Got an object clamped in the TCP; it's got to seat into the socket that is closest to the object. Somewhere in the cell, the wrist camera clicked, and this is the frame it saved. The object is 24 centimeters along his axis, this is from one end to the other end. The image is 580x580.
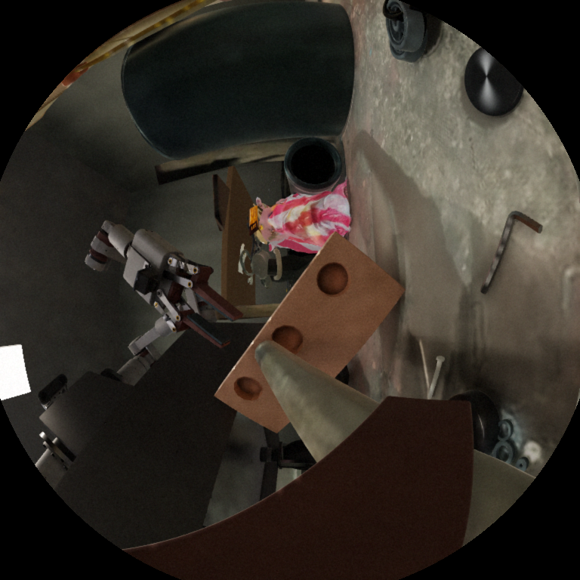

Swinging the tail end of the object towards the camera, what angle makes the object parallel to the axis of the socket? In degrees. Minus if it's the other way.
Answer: -17
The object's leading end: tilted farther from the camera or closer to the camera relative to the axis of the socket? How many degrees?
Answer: 17° farther
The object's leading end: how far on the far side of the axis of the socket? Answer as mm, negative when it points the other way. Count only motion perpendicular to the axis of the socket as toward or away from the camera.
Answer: 14.5
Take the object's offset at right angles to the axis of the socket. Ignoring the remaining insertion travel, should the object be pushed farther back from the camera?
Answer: No.
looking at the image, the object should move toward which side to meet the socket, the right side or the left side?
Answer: the right side
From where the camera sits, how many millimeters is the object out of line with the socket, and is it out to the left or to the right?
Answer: 14.4 mm, to the left
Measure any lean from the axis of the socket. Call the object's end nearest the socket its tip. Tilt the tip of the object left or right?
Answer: Right
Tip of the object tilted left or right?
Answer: Left
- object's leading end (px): x=268, y=353
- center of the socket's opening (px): x=286, y=341
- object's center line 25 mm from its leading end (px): x=273, y=359
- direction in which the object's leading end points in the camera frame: [-0.27, 0.06, 0.96]
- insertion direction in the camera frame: [0.05, -0.14, 0.99]
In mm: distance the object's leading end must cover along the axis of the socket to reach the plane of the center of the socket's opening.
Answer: Hard to tell from this far: roughly 5 to 28 mm. A closer look would help.
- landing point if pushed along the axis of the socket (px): x=269, y=350
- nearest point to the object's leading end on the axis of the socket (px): x=286, y=344
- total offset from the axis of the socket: 20.5 mm
